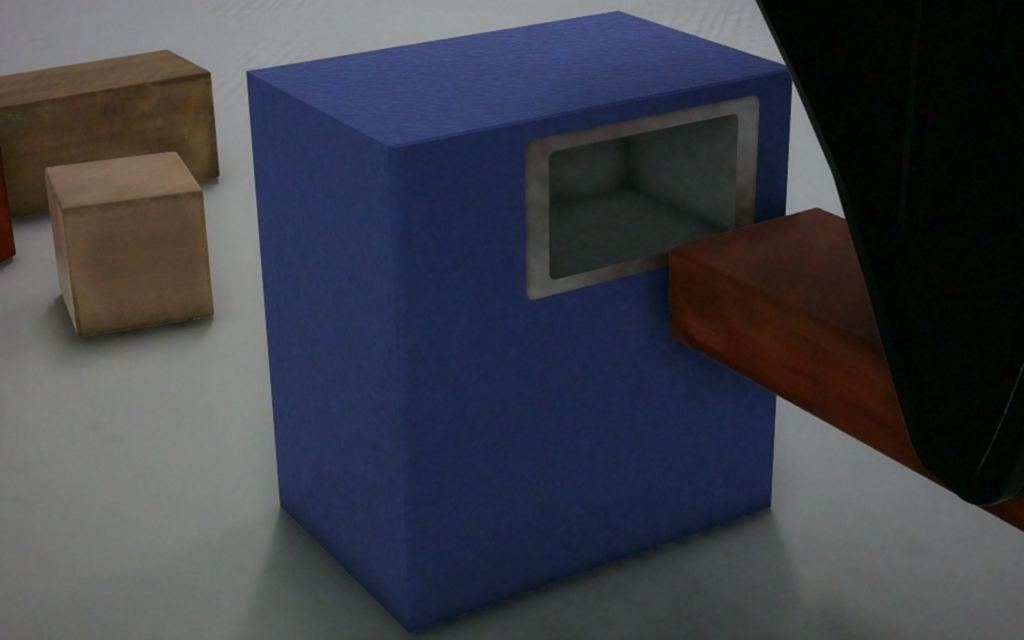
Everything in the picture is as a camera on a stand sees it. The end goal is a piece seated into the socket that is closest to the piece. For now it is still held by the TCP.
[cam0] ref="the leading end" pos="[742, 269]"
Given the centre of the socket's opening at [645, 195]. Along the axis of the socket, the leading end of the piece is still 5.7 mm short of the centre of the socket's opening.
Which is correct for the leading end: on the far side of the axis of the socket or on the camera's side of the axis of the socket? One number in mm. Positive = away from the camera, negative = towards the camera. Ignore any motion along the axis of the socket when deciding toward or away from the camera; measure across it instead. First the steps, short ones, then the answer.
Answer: Leading end at [742, 269], socket at [645, 195]
Gap along the axis ≈ 5.7 mm
Pushed straight in, it lands at [719, 258]
Its miss has a component of 94.0 px away from the camera
Scale that way ≈ 4.93 px/mm
Offset = 94.0 / 4.93 = 19.1 mm
Final answer: 19.1
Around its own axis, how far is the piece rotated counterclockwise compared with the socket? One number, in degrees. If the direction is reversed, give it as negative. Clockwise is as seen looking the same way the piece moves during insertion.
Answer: 1
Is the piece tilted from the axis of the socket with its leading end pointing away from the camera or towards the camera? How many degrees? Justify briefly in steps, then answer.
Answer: Leading end at [742, 269]
20 mm back along its center line: [831, 312]
If it were straight, that would be at [831, 312]
The difference has a component of 0.6 px away from the camera
At about 4.79 px/mm, that's 0.6 / 4.79 = 0.1 mm
Its back end leans asin(0.1 / 20) = 0° that way
Final answer: 0 deg
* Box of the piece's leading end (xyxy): [666, 204, 817, 336]
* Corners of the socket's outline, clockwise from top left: [548, 151], [738, 112], [733, 235], [549, 281]
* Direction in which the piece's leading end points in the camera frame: [-0.53, -0.33, 0.78]
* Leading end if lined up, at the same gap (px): [668, 206]
